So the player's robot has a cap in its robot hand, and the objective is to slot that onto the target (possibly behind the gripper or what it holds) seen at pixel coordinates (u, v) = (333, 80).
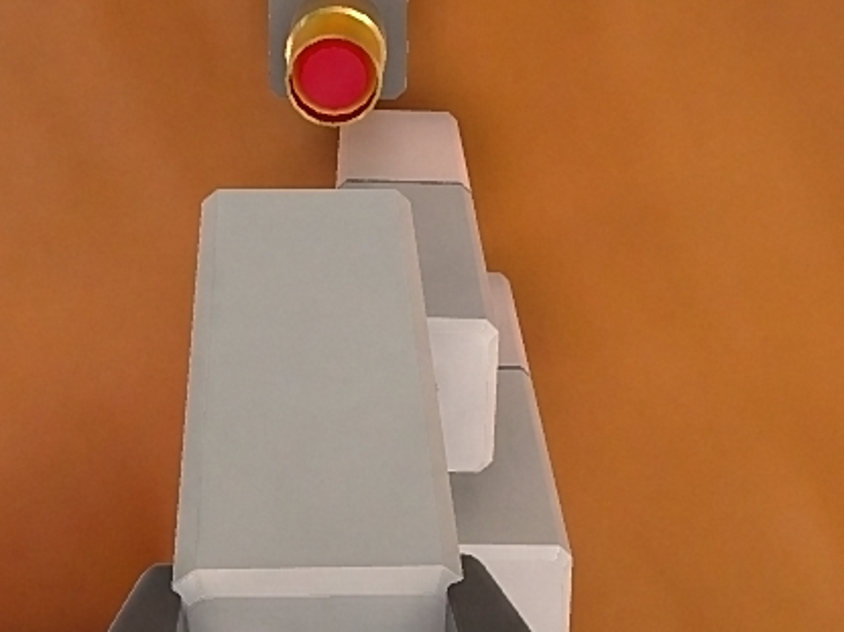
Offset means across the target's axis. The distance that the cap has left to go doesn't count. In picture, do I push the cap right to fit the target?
Yes
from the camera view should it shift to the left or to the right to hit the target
to the right
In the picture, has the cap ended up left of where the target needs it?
Yes
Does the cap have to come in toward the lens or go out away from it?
in
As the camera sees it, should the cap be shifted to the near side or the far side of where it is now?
the near side
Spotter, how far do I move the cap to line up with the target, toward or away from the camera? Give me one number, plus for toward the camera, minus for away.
+7.8 mm
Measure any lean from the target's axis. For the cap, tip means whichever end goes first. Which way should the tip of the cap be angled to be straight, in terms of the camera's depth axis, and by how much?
Away from the camera, 16°
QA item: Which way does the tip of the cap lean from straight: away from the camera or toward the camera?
The tip leans 16° toward the camera.
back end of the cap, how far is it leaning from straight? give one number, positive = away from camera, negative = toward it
+16°
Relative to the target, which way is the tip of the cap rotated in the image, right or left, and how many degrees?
Left, 5 degrees
